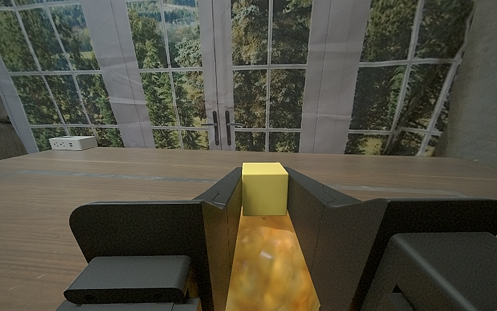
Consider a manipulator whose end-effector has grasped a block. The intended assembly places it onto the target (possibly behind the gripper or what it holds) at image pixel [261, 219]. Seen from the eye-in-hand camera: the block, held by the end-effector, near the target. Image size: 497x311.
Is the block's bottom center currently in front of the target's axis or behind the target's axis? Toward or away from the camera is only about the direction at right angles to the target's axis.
behind

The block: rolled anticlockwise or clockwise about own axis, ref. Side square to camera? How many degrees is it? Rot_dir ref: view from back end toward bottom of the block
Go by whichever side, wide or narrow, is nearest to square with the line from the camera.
anticlockwise, 6.0°

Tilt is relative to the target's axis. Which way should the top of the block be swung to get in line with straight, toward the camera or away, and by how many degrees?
Toward the camera, 5.3°

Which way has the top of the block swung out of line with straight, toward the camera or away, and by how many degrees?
Away from the camera, 5.3°
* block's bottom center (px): [262, 205]
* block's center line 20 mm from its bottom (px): [263, 174]
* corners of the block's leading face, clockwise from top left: [243, 197], [278, 196], [286, 216], [242, 216]
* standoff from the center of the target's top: 6 mm
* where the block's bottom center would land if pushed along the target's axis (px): [262, 213]
